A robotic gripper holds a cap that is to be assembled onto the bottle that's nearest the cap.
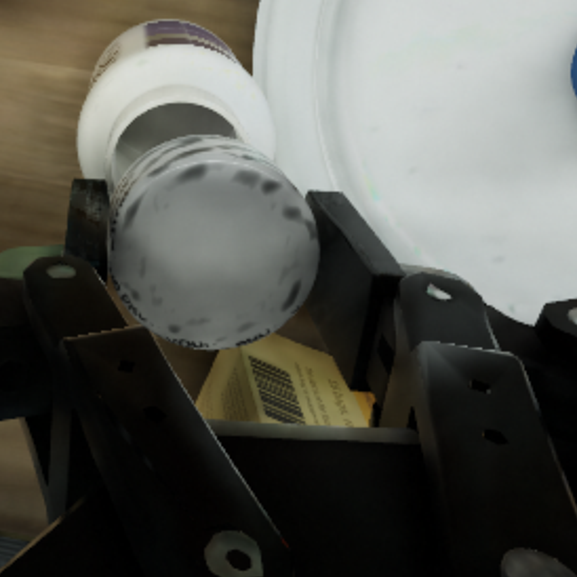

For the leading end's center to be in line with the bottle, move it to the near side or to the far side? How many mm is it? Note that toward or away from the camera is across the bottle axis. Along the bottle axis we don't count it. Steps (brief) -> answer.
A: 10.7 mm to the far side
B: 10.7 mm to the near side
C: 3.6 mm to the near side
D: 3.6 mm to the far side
Leading end at (201, 224), bottle at (179, 169)
Gap along the axis ≈ 5.4 mm
Pushed straight on, it lands at (199, 215)
Its miss has a component of 49.0 px to the far side
Scale that way ≈ 4.57 px/mm
Offset = 49.0 / 4.57 = 10.7 mm
=> B

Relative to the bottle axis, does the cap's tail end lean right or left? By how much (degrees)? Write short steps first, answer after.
Leading end at (201, 224)
10 mm back along its center line: (208, 241)
If it were straight, that would be at (205, 241)
The difference has a component of 3.0 px right
At about 5.27 px/mm, that's 3.0 / 5.27 = 0.6 mm
Its tail end leans asin(0.6 / 10) = 3° that way, so its leading end points left
=> 3° right

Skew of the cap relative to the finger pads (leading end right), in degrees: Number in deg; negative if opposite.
1

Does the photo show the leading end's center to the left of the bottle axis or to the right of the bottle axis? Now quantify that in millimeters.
2.1 mm right

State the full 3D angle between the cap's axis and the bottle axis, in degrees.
3
